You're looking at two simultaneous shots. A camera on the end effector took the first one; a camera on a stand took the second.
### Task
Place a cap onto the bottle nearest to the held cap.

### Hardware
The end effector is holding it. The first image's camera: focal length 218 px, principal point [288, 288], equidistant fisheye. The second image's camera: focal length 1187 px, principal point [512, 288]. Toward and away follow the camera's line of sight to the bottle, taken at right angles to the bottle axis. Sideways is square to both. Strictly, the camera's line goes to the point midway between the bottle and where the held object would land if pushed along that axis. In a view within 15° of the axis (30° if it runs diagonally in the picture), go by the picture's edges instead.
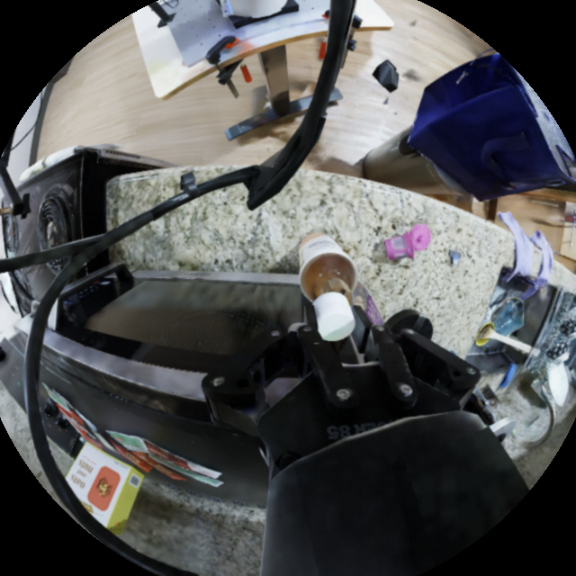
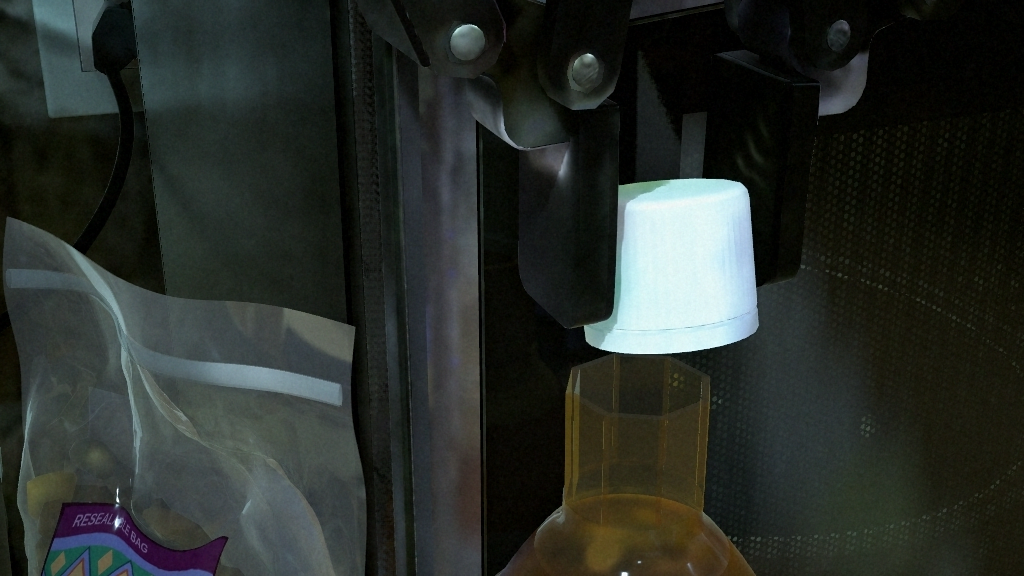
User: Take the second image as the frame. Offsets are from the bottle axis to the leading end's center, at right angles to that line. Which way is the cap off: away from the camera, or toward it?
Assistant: away
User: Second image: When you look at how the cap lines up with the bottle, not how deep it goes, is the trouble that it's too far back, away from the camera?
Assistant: Yes
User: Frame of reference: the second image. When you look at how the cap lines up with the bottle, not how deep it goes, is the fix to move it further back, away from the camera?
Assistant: No
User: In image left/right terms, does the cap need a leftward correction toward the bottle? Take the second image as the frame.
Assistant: Yes
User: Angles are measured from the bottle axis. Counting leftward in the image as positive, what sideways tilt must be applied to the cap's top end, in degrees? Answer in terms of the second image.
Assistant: -7°
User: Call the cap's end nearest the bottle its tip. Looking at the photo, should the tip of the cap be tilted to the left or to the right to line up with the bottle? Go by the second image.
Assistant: To the left.
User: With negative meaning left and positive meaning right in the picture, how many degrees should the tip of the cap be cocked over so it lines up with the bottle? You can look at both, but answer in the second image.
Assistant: -7°
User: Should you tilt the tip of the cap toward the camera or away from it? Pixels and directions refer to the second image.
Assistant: away
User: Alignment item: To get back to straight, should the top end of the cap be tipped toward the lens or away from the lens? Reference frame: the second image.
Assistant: The top end should be tipped 11° toward the lens.
